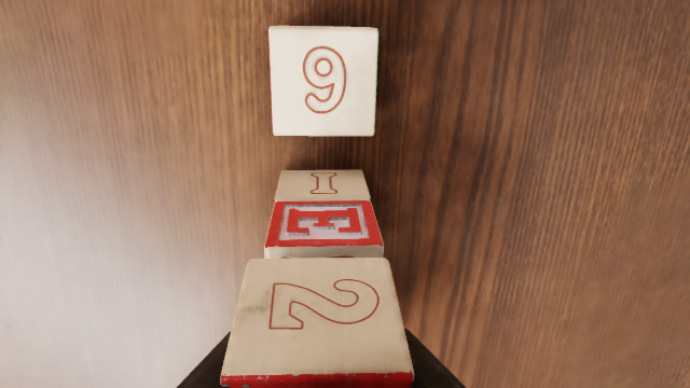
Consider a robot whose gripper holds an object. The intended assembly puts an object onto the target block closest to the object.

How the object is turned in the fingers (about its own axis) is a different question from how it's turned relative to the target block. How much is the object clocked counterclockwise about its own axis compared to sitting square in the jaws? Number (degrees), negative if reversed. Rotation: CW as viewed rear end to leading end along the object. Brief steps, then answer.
Across its leading end, its midline runs from (251, 310) to (384, 309)
Square in the fingers, that would run from (251, 309) to (384, 309)
So it's rolled about 1° counterclockwise
Answer: +1

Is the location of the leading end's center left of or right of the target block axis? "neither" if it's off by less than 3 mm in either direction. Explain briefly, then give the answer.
Leading end at (318, 309), target block at (324, 298)
Gap along the axis ≈ 11.3 mm
Pushed straight on, it lands at (318, 282)
Its miss has a component of 5.8 px left
Scale that way ≈ 3.96 px/mm
Offset = 5.8 / 3.96 = 1.5 mm
Answer: neither

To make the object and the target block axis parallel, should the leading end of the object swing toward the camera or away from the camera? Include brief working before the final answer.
If it were straight, the object would be seen about 36° from end-on
It's seen about 43° from end-on
Its rear end leans 43 - 36 = 7° away from the camera, so its leading end points toward the camera
Answer: Away

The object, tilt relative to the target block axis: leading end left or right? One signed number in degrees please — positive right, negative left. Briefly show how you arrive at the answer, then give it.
Leading end at (318, 309)
10 mm back along its center line: (318, 343)
If it were straight, that would be at (318, 339)
The difference has a component of 0.4 px left
At about 4.84 px/mm, that's 0.4 / 4.84 = 0.1 mm
Its rear end leans asin(0.1 / 10) = 1° that way, so its leading end points right
Answer: +1

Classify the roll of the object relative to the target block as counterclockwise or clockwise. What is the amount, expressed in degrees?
Clockwise, 1 degree

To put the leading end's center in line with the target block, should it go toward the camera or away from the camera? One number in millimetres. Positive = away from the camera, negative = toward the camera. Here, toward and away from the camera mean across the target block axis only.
+4.6

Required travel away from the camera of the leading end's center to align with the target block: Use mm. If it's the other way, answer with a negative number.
+4.6
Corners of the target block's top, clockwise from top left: (263, 246), (384, 244), (379, 344), (269, 347)
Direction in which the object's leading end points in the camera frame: [-0.05, -0.47, 0.88]
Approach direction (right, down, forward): [-0.06, -0.36, 0.93]
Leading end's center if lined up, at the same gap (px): (325, 326)
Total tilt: 7 degrees
